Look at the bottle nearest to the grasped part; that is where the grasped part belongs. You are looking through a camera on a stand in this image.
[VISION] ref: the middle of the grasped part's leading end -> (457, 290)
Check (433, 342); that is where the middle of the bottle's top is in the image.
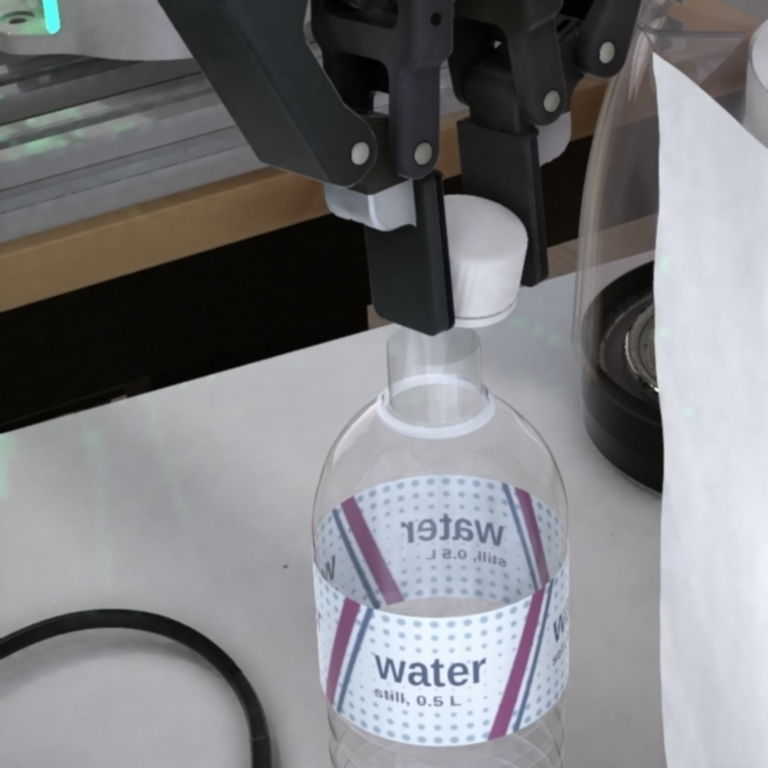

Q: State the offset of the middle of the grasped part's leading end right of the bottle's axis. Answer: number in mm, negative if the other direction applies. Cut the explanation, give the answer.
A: +6.1

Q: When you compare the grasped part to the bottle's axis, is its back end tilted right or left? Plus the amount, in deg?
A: right, 9.9 degrees

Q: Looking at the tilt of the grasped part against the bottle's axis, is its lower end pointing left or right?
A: left

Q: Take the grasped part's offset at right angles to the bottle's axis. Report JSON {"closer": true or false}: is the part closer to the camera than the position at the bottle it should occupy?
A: {"closer": true}

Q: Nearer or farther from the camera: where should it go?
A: farther

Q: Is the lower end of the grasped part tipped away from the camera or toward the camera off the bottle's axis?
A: away
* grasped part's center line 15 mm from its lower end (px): (467, 238)
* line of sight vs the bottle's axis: 61.0 degrees
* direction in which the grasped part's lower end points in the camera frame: [-0.13, 0.76, 0.63]
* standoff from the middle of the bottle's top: 15.1 mm
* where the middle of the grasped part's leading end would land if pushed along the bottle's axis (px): (459, 347)
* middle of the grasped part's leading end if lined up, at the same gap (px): (431, 285)
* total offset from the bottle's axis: 6.7 mm
